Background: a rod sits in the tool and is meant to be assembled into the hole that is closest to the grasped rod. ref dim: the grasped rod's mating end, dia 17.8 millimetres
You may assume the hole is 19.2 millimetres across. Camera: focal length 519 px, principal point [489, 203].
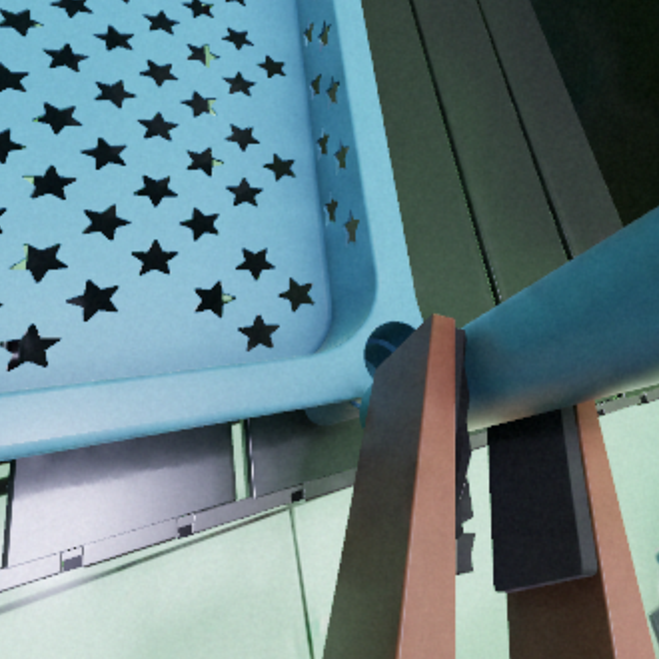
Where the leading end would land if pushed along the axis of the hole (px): [383, 415]
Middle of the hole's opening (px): [397, 355]
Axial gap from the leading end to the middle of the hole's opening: 5 mm
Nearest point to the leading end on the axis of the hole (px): [404, 350]

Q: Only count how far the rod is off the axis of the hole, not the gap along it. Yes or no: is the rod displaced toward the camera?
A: Yes
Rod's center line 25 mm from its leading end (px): [436, 393]
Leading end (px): [390, 412]
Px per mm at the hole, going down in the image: 3.6
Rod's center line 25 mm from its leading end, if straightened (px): [434, 392]
